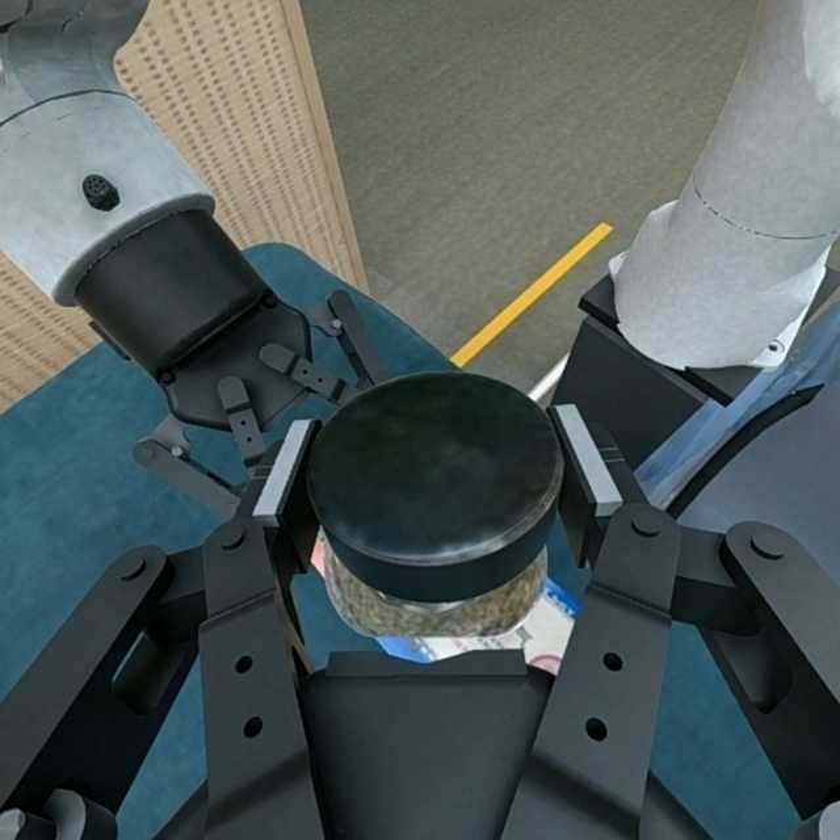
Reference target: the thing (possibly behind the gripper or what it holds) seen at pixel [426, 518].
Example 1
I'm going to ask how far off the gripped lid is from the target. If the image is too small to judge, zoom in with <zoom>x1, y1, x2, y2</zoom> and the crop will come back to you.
<zoom>230, 210, 670, 650</zoom>
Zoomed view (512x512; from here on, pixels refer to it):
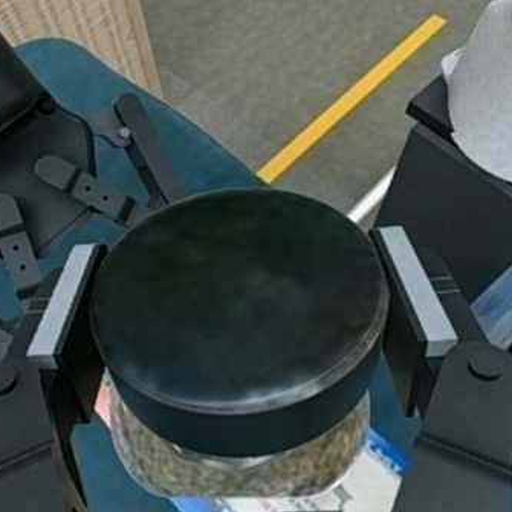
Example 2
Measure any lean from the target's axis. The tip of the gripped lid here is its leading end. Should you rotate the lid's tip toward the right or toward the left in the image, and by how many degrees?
Toward the left, 2.6°
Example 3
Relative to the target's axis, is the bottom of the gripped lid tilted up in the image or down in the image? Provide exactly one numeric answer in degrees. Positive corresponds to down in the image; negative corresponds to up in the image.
20.7
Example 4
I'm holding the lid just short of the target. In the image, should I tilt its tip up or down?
Up
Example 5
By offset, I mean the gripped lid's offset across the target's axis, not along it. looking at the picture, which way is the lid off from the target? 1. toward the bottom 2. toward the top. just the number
2
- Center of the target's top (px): [228, 358]
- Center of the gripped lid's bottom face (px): [242, 330]
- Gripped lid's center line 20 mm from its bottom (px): [234, 274]
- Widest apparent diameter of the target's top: 206 px
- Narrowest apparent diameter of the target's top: 202 px
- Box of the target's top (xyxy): [127, 265, 332, 470]
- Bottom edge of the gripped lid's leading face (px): [240, 461]
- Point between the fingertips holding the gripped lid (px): [238, 266]
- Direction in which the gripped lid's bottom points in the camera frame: [0.11, 0.73, 0.67]
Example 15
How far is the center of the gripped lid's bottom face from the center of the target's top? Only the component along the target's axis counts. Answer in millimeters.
Can't tell exactly from nearly end-on: probably 14 to 30 mm. A look from the side would help.
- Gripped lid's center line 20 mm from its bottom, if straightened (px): [239, 302]
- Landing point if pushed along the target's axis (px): [244, 354]
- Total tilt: 20.9°
